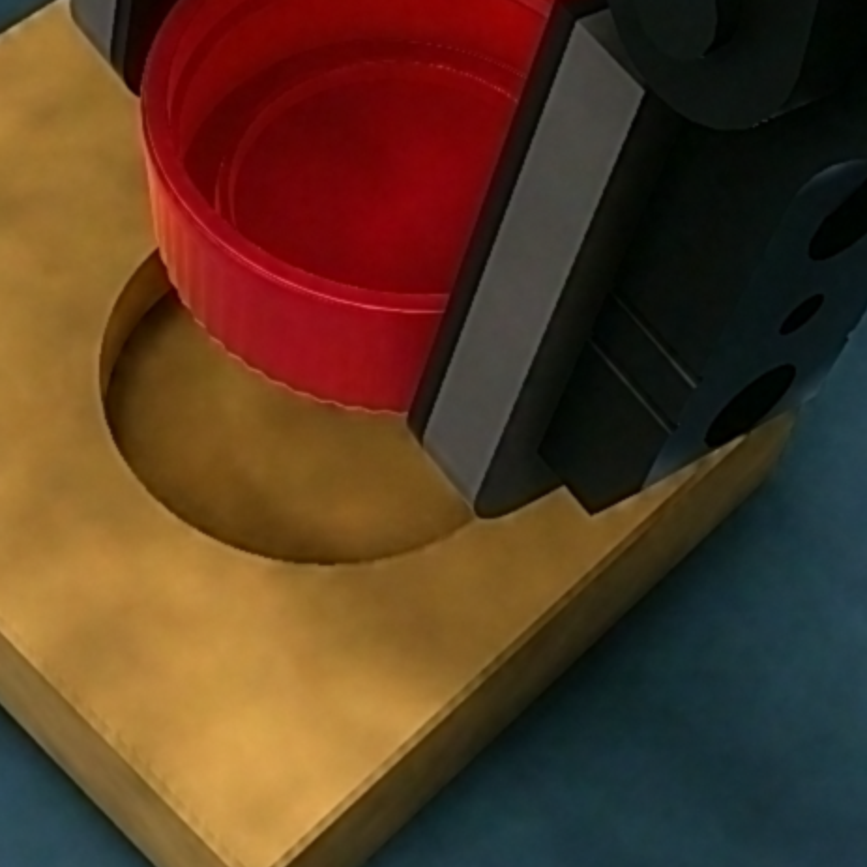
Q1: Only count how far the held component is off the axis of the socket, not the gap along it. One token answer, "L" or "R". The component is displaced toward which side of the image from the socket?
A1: R
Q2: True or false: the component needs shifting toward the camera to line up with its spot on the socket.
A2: False
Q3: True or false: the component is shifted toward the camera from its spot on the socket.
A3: True
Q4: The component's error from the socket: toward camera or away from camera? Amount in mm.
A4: Toward camera, 7.8 mm.
